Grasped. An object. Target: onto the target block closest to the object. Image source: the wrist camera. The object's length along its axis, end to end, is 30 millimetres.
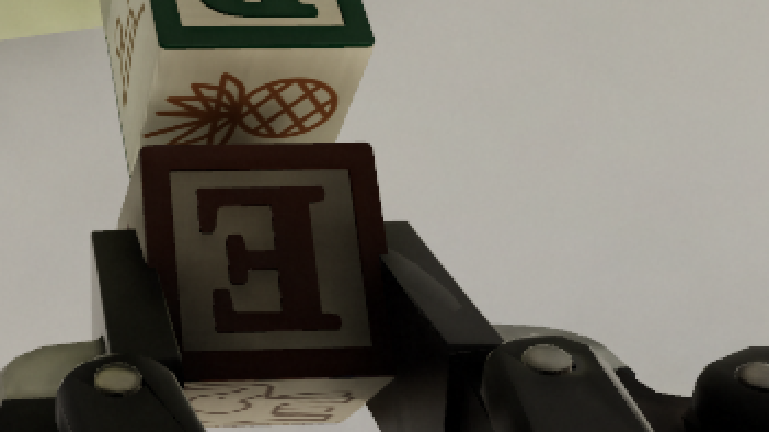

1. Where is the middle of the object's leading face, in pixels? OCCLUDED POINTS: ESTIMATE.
[235, 184]
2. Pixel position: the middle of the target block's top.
[247, 116]
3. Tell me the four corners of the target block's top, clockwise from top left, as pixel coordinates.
[159, 45], [379, 43], [323, 177], [128, 182]
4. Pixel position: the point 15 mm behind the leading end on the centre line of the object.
[246, 293]
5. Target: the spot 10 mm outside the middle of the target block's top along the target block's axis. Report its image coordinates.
[261, 174]
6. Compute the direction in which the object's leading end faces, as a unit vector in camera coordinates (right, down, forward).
[-0.04, -0.91, 0.41]
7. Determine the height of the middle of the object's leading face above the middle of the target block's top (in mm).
10.9
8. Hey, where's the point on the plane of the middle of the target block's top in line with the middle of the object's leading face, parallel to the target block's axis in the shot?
[221, 121]
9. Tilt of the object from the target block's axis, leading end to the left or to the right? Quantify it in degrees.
7° right
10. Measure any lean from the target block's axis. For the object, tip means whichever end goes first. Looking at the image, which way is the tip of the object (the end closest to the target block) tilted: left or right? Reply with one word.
right
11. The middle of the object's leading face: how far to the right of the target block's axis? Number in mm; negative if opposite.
-3.7
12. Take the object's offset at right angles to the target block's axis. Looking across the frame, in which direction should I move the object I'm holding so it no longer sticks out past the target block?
To the right.
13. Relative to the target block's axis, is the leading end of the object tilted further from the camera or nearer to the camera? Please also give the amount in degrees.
14° nearer
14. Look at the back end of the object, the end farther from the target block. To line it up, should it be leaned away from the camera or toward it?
Toward it
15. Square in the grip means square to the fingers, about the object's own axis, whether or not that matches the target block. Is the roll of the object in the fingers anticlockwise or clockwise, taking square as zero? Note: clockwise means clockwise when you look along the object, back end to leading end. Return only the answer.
Clockwise
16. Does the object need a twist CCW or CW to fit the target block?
It needs a 3° twist CW.
